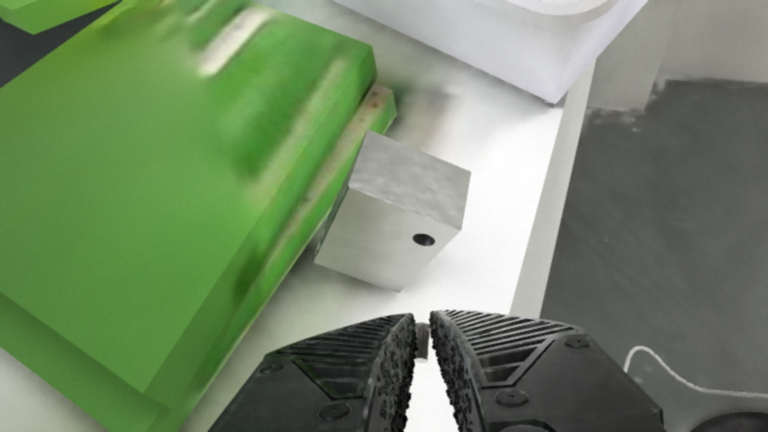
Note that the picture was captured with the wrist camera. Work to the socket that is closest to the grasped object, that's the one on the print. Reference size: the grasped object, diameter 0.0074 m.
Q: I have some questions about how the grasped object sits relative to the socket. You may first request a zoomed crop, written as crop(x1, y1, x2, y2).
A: crop(350, 150, 600, 400)
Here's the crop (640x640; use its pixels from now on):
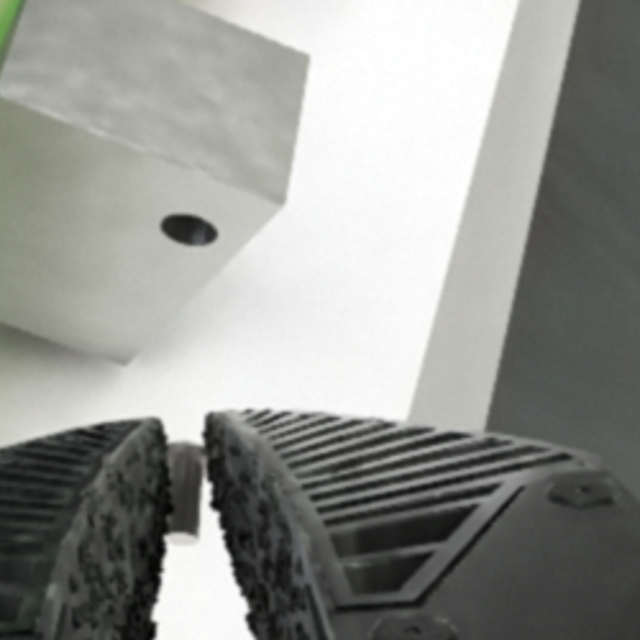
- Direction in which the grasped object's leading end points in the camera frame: [0.11, -0.78, 0.62]
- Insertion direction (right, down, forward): [0.23, -0.81, 0.54]
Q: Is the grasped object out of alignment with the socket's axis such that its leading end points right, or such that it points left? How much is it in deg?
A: 6° left
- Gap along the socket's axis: 35.1 mm
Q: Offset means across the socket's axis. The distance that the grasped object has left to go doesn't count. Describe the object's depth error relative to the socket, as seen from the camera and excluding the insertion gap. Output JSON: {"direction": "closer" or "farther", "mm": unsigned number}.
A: {"direction": "closer", "mm": 8.7}
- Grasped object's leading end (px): (188, 450)
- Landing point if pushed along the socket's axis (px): (236, 205)
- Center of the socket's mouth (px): (188, 230)
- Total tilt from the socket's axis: 8°
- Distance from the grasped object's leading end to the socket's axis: 10.4 mm
